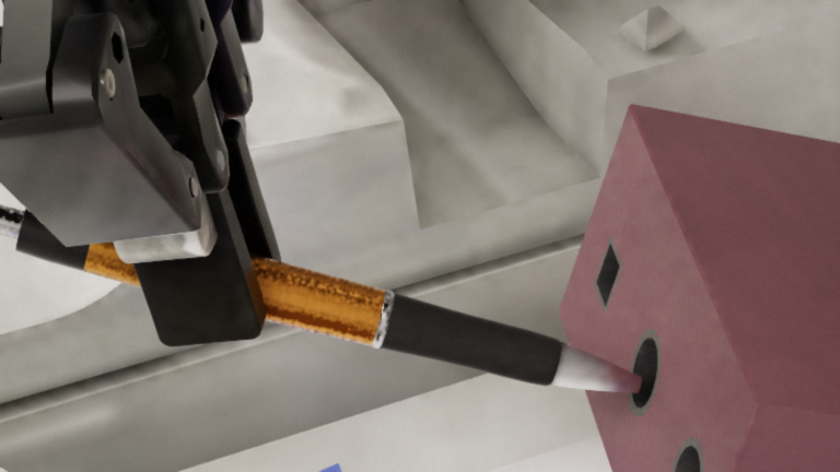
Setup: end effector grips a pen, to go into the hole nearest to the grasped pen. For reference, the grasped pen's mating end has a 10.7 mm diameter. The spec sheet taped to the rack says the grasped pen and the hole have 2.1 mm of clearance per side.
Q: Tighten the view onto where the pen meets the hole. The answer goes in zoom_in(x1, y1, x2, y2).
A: zoom_in(400, 162, 710, 472)
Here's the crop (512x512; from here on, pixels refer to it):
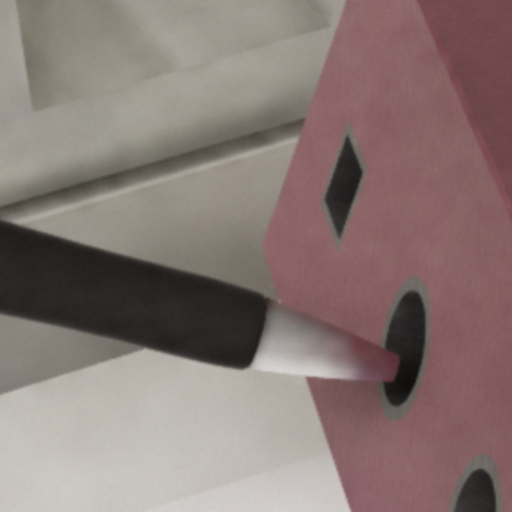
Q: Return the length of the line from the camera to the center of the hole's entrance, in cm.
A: 59.3 cm
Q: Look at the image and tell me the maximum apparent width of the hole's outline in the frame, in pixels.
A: 117
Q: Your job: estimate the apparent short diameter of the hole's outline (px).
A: 39
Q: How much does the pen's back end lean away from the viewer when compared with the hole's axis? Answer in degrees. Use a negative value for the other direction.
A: 9
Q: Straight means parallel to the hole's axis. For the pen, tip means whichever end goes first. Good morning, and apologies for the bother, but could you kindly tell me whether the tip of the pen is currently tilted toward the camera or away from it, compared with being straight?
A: Toward
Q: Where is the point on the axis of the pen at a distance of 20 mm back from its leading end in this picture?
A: [242, 329]
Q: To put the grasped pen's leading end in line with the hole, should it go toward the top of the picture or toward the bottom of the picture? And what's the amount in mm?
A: 2.7 mm up
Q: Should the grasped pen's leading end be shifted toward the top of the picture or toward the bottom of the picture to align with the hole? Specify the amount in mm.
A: 2.7 mm up
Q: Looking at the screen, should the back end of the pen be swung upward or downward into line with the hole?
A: downward
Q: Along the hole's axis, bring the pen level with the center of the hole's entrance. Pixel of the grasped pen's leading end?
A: [424, 373]
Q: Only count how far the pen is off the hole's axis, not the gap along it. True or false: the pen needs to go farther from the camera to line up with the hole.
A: True
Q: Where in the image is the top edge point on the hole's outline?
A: [413, 290]
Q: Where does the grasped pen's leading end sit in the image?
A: [395, 368]
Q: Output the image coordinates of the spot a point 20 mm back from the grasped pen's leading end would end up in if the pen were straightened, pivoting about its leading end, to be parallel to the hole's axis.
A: [244, 344]
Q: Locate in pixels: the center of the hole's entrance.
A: [404, 348]
